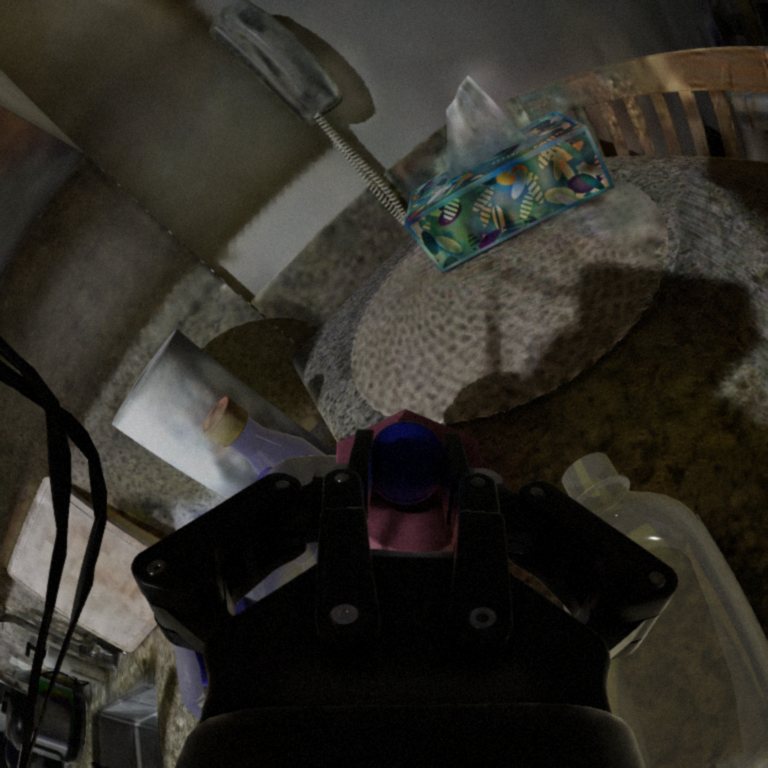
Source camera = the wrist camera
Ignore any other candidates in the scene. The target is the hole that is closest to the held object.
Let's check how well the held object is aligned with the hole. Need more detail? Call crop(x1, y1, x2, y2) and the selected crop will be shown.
crop(330, 420, 480, 570)
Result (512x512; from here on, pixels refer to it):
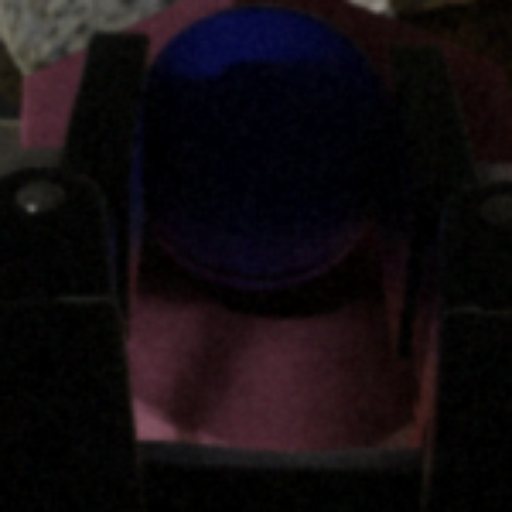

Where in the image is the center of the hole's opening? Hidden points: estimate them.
(281, 197)

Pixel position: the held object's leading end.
(256, 178)

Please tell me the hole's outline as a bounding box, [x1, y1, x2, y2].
[149, 85, 412, 318]

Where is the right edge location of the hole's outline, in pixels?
(412, 220)

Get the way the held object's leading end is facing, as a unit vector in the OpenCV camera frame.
[0.00, 0.64, 0.77]

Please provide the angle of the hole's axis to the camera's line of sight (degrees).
28

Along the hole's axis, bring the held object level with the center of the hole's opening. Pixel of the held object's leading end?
(253, 195)

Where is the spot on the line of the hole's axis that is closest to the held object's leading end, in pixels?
(285, 180)

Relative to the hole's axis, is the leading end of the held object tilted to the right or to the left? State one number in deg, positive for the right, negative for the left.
1

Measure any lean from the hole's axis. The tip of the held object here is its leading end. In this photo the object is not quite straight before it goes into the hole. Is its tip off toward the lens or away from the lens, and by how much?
Away from the lens, 2°

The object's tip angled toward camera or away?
away

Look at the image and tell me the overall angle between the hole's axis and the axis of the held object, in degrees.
3
